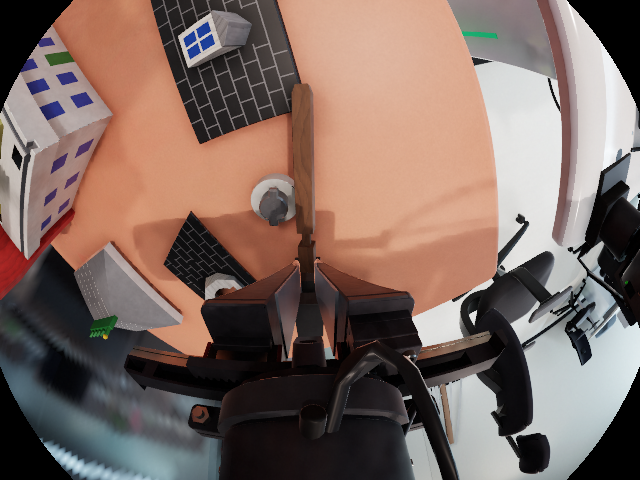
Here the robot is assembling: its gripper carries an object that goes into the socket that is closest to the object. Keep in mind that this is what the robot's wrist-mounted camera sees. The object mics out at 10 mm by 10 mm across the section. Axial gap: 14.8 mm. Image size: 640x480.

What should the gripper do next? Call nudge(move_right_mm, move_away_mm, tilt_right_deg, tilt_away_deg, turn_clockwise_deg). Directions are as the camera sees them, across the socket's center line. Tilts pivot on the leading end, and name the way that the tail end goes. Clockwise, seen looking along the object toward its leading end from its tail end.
nudge(-0.1, -3.4, -1, -10, -10)

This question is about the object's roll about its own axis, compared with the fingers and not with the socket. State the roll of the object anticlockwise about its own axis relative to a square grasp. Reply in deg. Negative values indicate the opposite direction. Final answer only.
-11

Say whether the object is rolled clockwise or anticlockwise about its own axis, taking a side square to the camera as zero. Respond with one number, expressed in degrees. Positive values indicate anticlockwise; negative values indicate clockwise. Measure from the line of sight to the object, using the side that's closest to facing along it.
-12

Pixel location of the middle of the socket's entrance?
(308, 286)

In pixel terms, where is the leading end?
(307, 268)

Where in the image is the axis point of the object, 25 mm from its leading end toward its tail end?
(306, 236)

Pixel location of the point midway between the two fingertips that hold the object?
(306, 260)

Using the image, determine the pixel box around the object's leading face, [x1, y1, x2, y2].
[299, 264, 316, 273]

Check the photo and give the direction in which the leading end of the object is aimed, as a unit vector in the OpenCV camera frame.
[0.01, 0.88, 0.47]

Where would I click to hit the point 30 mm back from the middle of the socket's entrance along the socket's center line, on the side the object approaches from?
(307, 255)

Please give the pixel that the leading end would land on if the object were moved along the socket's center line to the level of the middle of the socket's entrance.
(308, 283)

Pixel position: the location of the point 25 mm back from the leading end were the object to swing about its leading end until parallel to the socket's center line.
(306, 239)
